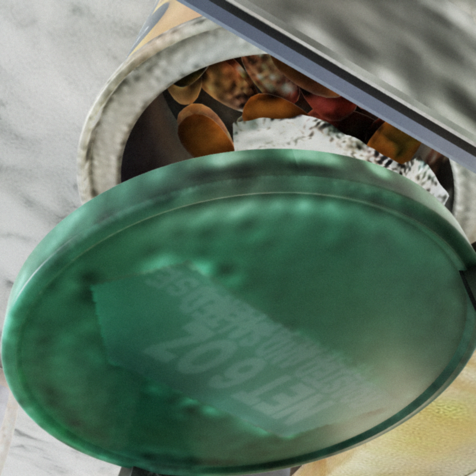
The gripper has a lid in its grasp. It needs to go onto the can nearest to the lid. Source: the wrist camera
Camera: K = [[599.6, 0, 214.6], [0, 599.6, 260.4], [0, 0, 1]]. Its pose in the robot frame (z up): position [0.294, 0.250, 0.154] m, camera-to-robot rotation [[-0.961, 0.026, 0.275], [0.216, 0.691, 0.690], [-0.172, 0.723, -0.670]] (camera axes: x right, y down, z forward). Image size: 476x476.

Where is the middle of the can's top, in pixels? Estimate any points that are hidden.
(276, 218)
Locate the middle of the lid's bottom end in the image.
(244, 339)
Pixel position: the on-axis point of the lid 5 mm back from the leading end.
(248, 360)
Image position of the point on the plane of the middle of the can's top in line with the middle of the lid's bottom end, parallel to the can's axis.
(259, 253)
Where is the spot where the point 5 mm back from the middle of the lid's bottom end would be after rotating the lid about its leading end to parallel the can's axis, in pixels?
(241, 360)
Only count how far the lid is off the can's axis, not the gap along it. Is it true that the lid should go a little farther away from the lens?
No
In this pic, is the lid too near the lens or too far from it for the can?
Too far
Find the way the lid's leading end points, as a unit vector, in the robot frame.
[0.27, -0.03, -0.96]
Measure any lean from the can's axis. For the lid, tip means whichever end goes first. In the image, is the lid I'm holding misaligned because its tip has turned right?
No
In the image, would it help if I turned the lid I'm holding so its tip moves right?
Yes
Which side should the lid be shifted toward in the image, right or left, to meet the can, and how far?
Right, 2.5 mm
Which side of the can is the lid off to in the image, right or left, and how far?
Left, 2.5 mm
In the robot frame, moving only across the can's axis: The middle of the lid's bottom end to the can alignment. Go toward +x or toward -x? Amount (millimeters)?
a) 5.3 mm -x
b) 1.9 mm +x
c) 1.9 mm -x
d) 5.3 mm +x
a
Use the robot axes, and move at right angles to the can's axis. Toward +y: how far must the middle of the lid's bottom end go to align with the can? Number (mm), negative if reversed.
-10.1
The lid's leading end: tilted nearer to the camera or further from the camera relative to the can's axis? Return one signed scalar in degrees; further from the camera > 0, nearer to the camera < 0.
3
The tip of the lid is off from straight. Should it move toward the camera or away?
toward
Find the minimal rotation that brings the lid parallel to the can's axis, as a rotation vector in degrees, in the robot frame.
[2, 15, 0]
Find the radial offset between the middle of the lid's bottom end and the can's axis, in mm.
11.4
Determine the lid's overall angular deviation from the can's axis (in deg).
16
